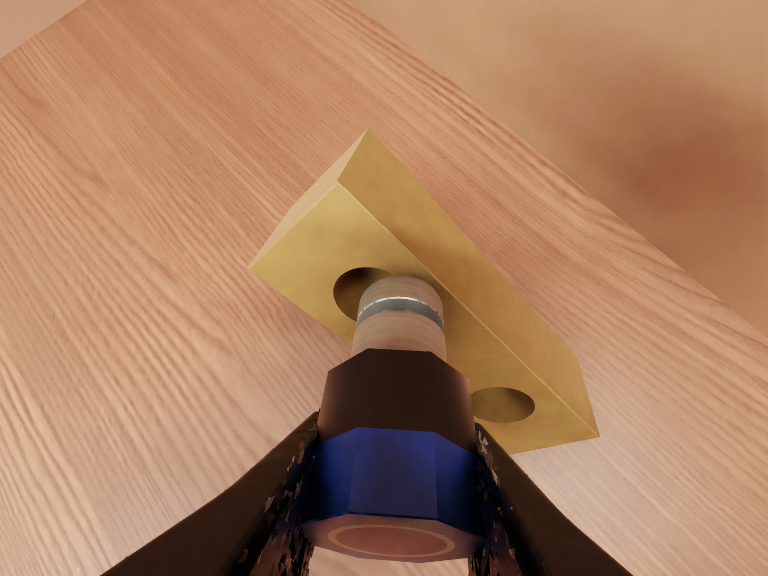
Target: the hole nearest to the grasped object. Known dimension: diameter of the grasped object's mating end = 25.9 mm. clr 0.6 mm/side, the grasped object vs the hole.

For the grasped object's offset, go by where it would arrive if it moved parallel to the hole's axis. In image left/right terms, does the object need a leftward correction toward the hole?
Yes
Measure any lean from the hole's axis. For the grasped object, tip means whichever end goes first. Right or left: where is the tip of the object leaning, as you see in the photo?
left
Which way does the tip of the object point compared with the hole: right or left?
Left
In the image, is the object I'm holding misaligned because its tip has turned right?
No
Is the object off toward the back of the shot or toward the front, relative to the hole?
Toward the front
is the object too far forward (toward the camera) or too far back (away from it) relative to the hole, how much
too far forward, 3.2 mm
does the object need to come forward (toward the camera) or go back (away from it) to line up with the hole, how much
back, 3.2 mm
